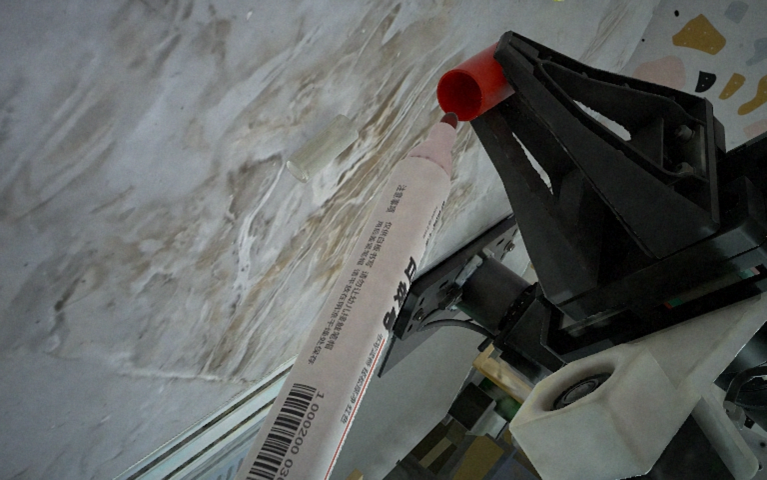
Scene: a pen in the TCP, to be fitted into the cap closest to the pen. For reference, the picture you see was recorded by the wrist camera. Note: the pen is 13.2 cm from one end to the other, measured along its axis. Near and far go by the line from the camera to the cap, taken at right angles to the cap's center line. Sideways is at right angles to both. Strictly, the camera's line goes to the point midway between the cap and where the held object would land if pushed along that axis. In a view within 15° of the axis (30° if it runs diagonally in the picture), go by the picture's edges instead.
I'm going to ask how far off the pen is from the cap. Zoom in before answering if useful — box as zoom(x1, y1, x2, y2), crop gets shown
zoom(390, 60, 530, 200)
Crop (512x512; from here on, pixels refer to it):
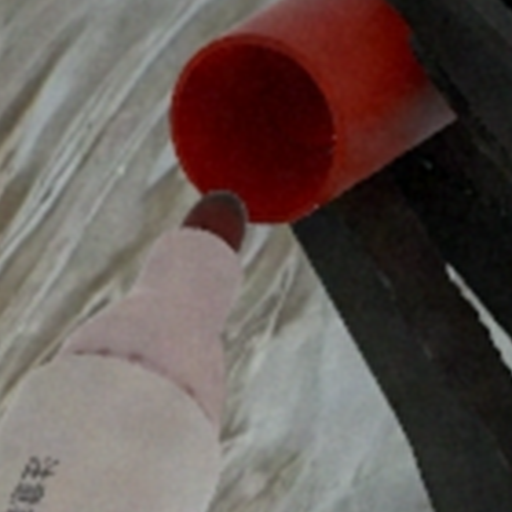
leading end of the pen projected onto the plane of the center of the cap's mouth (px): [283, 161]

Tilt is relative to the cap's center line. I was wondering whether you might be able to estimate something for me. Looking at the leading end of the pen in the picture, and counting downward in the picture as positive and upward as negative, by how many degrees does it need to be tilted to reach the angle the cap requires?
+21°

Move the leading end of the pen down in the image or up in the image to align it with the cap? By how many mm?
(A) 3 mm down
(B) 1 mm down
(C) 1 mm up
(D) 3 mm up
D

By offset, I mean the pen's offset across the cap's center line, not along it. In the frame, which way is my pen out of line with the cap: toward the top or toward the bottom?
bottom
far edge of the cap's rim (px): [194, 172]
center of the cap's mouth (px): [254, 131]

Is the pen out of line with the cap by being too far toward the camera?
Yes

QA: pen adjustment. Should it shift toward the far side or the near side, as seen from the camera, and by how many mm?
Far side, 1 mm
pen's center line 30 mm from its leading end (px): [100, 471]
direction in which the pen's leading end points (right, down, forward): [0.35, -0.74, 0.57]
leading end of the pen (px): [228, 198]
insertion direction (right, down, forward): [0.53, -0.45, 0.72]
